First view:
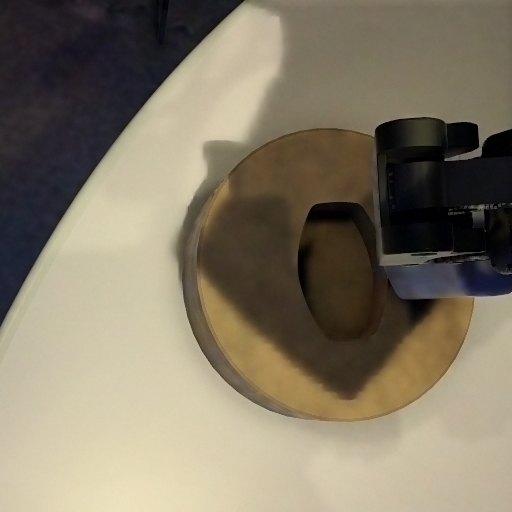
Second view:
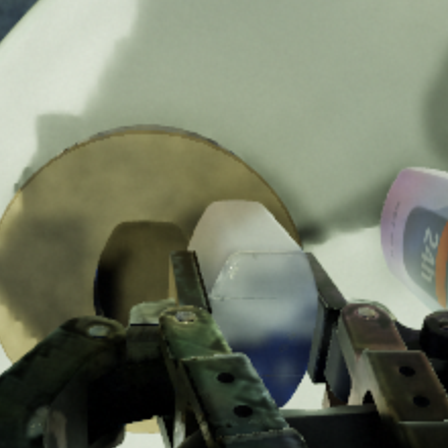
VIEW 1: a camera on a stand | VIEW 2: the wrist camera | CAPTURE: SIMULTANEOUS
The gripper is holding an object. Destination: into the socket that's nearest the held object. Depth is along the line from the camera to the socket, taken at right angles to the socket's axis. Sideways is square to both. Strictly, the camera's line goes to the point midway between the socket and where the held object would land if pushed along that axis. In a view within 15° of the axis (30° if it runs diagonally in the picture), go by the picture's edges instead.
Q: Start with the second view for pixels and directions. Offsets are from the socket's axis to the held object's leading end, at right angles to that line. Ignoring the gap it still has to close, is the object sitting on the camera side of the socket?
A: Yes
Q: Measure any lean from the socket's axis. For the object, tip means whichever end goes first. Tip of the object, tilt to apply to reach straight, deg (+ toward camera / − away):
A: -6.6°
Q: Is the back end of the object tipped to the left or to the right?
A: right
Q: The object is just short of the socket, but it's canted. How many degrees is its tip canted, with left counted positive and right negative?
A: +2.0°
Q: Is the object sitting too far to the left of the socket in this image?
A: No
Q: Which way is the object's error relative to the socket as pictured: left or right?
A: Right
